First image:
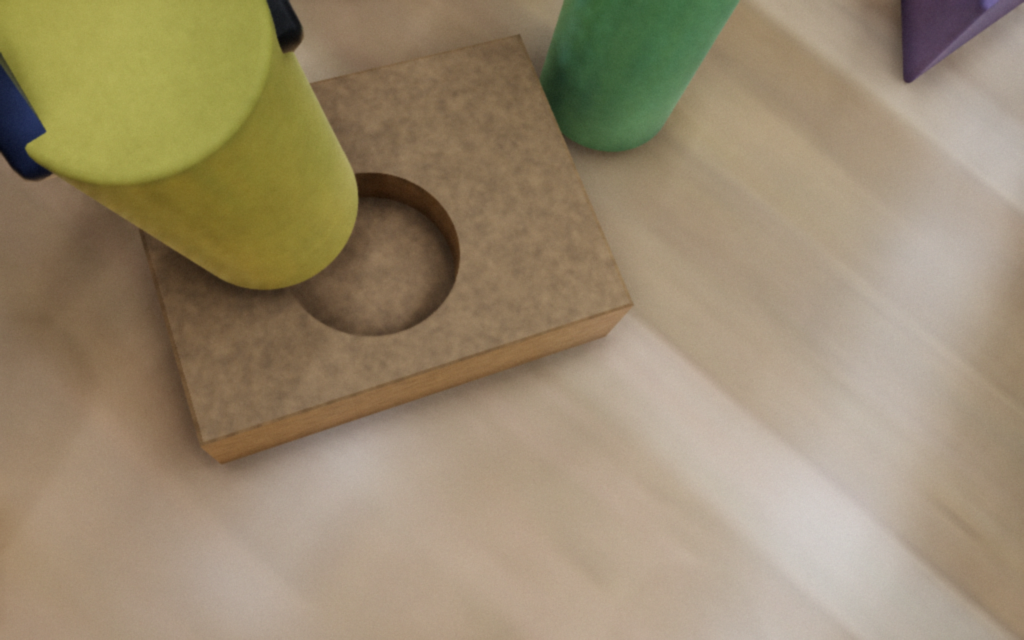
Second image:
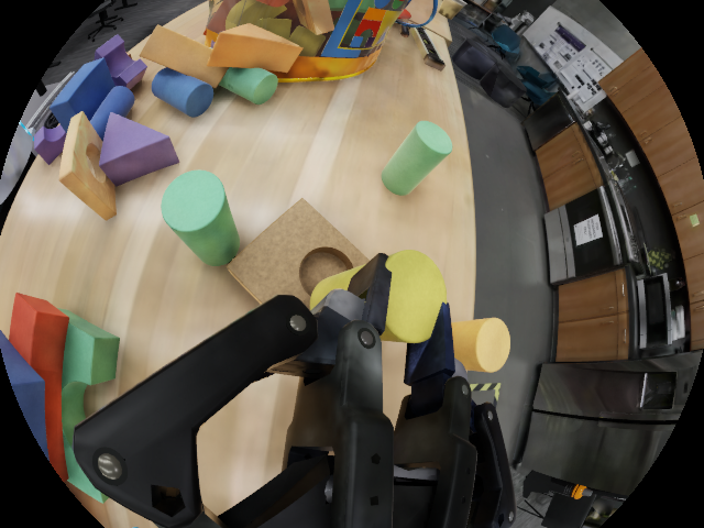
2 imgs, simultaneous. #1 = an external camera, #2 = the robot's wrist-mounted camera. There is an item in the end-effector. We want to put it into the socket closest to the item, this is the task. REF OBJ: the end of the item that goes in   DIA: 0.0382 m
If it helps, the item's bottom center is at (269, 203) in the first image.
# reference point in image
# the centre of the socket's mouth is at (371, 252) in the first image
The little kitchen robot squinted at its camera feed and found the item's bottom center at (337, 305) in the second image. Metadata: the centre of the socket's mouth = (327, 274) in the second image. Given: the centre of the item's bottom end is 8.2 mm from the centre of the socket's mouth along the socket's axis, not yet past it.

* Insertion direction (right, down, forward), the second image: [-0.30, 0.25, 0.92]
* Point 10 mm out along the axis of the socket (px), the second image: (330, 270)

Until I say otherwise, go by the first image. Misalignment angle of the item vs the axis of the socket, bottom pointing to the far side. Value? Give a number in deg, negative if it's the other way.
7
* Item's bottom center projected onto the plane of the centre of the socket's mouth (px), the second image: (334, 306)

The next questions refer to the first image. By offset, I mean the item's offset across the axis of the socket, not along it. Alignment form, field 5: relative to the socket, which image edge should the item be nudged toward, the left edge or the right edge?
Right edge

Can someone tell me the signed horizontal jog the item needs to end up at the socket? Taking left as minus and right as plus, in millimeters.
+20.3 mm

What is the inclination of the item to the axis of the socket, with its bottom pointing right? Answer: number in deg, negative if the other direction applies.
9

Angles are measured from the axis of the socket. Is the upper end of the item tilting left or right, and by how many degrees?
Left, 9 degrees
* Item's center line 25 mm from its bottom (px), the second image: (356, 303)

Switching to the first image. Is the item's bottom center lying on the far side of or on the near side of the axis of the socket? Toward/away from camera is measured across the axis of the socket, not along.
Far side

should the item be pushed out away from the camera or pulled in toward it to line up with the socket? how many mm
pulled in toward the camera, 10.5 mm
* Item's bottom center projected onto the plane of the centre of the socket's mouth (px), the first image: (273, 219)
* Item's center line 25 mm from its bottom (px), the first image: (234, 165)
